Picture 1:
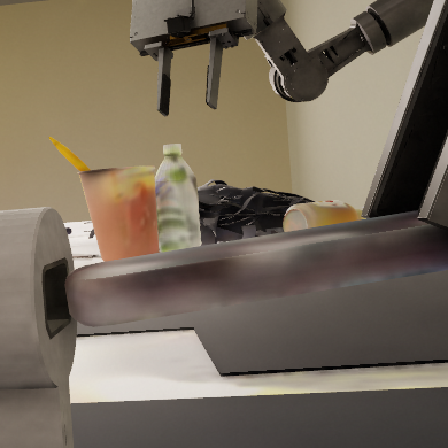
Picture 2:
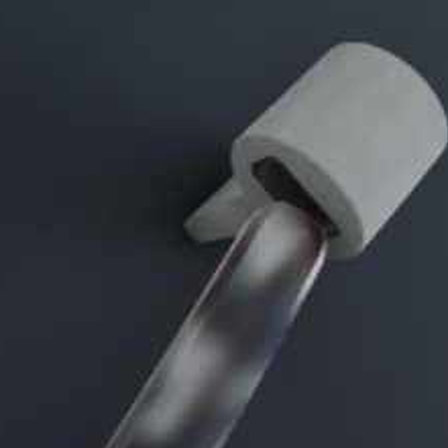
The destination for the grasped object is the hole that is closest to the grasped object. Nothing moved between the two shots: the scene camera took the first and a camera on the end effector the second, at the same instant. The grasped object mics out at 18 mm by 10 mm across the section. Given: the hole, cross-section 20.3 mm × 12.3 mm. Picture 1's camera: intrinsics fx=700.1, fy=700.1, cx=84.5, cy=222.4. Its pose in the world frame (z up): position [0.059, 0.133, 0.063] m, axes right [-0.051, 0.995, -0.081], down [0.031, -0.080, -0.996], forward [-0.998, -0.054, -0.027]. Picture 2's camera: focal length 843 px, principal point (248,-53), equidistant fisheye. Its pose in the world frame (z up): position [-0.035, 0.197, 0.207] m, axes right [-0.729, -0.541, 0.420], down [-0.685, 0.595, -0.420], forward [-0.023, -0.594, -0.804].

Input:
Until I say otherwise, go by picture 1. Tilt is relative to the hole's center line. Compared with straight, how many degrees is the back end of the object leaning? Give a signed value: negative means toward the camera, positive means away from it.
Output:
+11°
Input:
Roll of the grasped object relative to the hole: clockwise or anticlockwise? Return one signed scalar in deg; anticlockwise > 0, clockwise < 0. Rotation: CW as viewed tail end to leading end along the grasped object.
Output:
9
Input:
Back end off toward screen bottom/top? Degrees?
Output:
Toward screen top, 6°
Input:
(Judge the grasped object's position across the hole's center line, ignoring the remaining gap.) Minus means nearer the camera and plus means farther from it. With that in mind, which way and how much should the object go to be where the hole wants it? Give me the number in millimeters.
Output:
-3.6 mm
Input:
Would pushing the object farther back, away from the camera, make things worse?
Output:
Yes
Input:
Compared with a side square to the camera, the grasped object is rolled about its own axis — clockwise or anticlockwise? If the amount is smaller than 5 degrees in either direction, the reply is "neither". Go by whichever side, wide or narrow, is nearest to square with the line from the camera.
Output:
anticlockwise
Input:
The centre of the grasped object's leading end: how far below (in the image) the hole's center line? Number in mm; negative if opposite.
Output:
0.5
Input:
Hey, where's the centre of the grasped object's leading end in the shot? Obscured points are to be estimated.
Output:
(67,298)
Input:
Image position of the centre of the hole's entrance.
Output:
(58,296)
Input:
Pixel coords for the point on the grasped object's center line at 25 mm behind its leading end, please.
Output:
(184,278)
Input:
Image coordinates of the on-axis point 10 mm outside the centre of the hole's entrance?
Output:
(105,293)
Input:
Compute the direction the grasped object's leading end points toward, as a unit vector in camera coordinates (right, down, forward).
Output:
[-0.99, 0.16, -0.01]
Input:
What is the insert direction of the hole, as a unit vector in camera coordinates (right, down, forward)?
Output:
[-0.98, 0.07, 0.19]
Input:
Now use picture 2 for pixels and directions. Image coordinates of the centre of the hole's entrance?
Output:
(294,200)
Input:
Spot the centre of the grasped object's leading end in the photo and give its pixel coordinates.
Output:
(299,215)
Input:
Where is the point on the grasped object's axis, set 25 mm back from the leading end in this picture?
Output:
(247,307)
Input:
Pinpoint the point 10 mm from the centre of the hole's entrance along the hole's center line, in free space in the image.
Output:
(265,230)
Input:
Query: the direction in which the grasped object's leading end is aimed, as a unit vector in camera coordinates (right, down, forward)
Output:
[0.46, -0.60, 0.65]
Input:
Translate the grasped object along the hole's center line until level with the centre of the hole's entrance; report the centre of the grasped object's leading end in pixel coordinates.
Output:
(302,212)
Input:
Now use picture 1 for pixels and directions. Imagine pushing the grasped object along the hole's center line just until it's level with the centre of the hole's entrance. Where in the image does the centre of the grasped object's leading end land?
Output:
(62,298)
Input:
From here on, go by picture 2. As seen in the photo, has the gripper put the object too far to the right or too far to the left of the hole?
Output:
It has put it too far to the right.
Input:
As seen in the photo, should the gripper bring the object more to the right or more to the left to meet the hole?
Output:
It should bring it more to the left.
